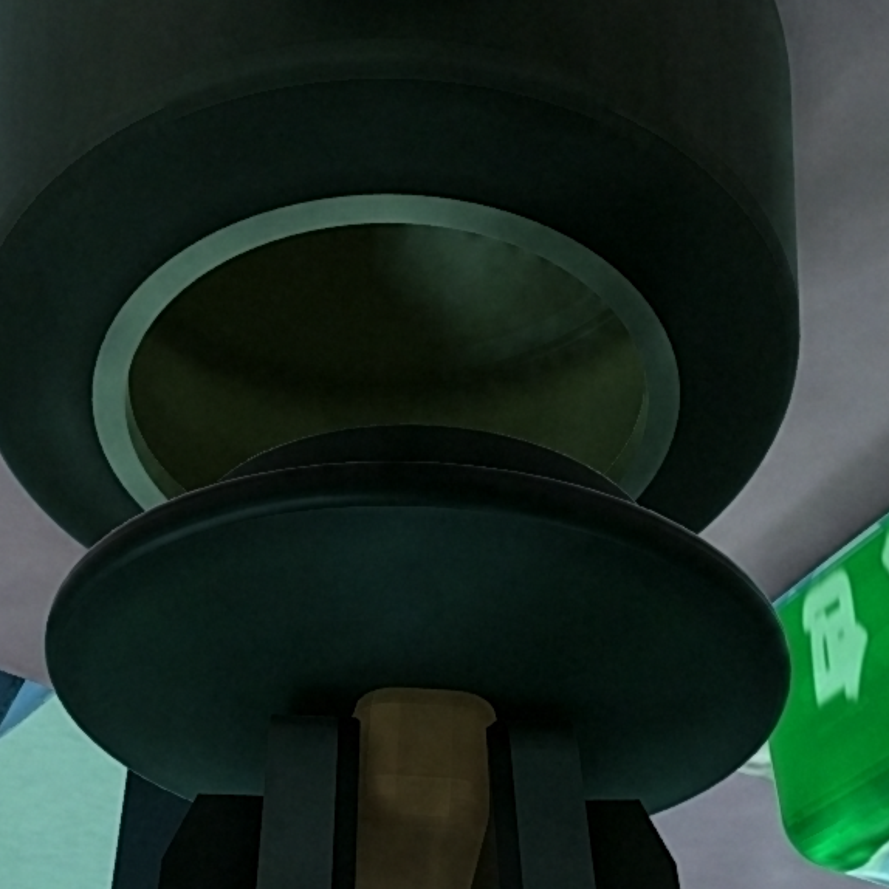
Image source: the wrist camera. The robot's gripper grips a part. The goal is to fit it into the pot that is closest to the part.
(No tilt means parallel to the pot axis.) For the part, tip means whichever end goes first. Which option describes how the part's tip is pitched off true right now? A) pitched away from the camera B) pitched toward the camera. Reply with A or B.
B

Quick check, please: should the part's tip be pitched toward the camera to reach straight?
No

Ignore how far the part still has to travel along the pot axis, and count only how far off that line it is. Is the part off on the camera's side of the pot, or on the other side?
the camera's side

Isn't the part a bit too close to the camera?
Yes

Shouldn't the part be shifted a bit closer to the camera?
No

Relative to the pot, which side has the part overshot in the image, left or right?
Right

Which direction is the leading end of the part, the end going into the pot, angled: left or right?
right

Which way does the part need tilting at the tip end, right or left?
Left
